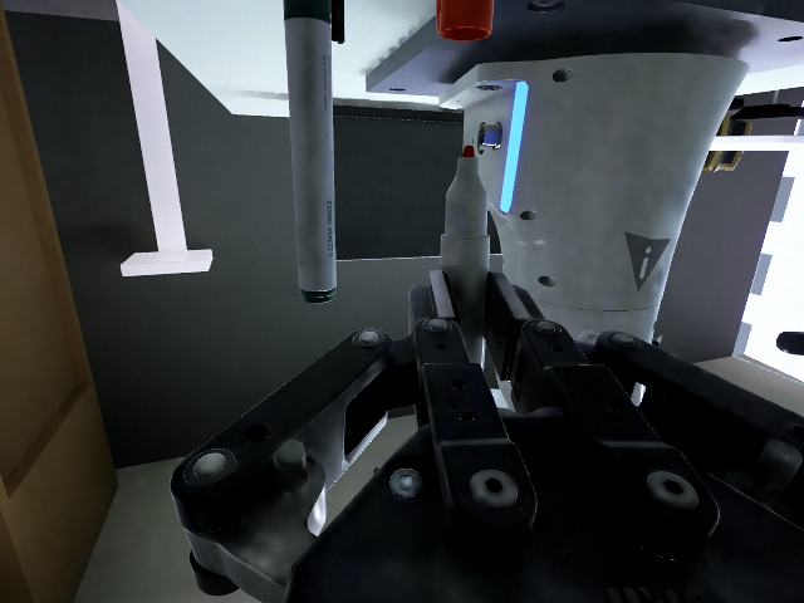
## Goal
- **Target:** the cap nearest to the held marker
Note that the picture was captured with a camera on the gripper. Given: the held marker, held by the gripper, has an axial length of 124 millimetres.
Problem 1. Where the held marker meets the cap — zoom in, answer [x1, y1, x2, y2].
[270, 0, 590, 320]
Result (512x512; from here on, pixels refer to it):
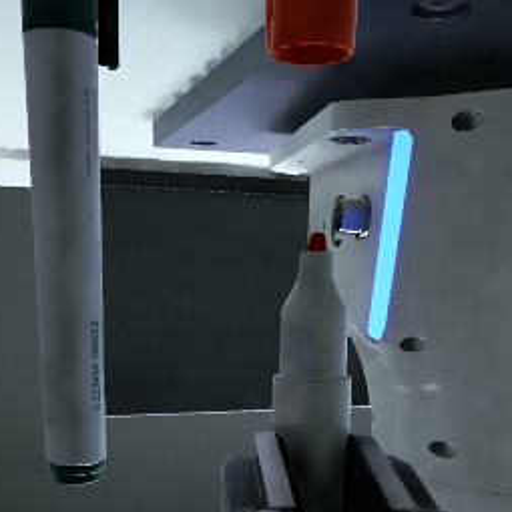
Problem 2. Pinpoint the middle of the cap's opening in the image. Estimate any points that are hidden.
[311, 54]
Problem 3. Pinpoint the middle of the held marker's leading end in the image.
[317, 232]
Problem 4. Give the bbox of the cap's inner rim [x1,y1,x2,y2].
[275, 43, 348, 63]
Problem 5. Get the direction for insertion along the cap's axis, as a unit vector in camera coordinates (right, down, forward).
[0.01, -0.95, -0.31]
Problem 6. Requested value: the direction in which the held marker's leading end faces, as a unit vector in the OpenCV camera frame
[0.01, -0.97, -0.24]
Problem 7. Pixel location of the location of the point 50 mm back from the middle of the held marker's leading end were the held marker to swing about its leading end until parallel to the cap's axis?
[304, 459]
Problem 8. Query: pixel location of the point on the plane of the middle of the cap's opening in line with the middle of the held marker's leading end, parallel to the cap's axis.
[328, 46]
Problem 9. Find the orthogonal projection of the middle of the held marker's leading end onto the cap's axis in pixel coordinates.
[302, 232]
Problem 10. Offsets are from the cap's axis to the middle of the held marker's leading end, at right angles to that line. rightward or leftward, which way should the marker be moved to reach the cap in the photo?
leftward
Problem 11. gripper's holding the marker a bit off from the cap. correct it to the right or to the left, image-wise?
to the left
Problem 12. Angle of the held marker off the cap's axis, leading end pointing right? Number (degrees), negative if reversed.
-1
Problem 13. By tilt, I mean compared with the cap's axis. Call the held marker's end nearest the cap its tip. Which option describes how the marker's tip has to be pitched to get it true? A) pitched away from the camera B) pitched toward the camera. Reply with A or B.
B
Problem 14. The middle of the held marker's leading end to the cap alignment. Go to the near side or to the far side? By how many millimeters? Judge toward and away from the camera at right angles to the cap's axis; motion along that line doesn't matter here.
far side, 5.0 mm
